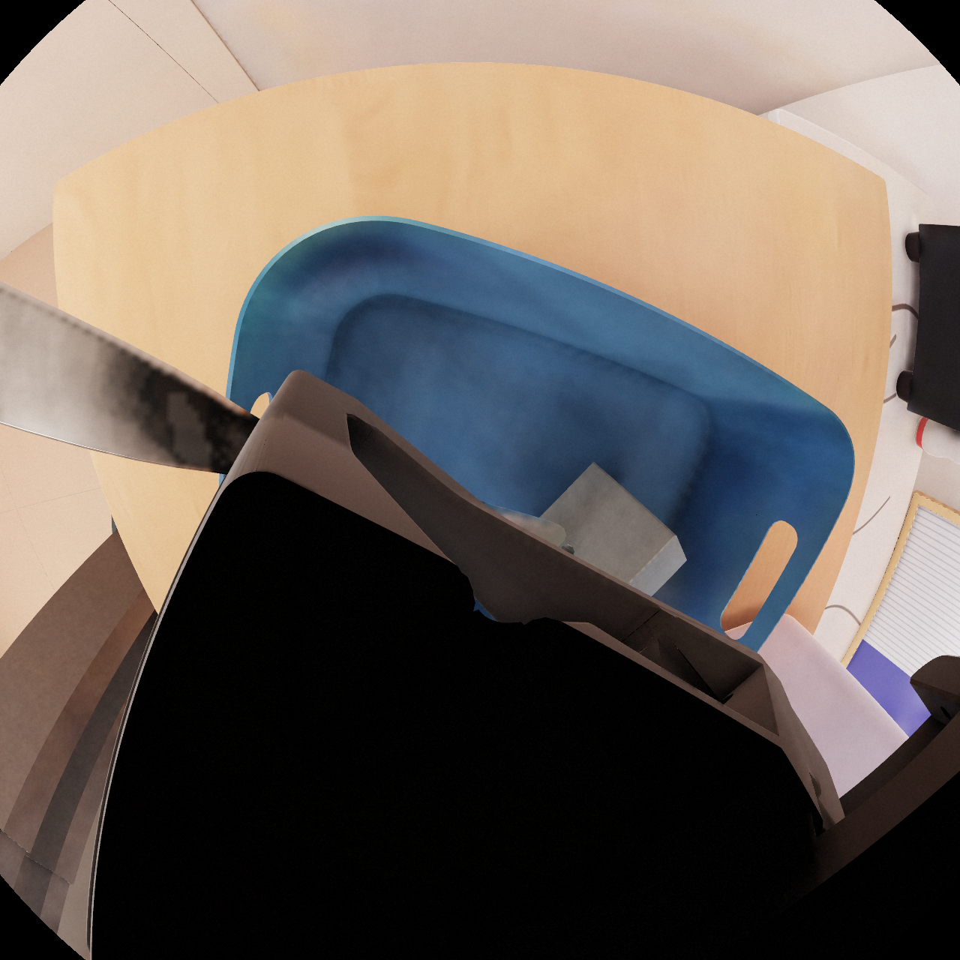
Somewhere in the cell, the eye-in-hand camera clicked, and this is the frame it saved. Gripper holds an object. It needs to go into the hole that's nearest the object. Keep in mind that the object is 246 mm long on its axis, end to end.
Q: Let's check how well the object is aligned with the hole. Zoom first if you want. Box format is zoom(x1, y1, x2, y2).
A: zoom(520, 500, 620, 600)
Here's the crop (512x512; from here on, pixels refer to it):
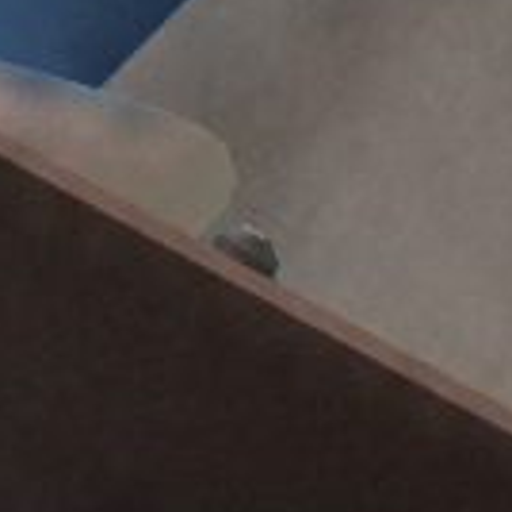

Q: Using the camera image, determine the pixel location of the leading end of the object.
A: (188, 223)

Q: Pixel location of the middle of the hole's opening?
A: (190, 314)

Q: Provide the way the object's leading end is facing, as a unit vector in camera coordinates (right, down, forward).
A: [0.53, 0.24, 0.82]

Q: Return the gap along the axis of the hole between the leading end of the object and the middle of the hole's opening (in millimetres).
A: 10.6 mm

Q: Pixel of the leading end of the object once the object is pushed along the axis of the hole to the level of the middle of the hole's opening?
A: (240, 260)

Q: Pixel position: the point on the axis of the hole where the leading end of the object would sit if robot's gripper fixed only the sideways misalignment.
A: (136, 281)

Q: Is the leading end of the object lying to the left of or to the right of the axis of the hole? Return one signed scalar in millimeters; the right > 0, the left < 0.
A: 4.4

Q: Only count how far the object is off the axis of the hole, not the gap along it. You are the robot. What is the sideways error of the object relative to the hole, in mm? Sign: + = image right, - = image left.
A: +4.4 mm

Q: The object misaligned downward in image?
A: No

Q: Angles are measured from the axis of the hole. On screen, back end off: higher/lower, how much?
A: Lower, 9°

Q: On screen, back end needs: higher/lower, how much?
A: Higher, 9°

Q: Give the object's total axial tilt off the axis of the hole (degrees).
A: 9 degrees
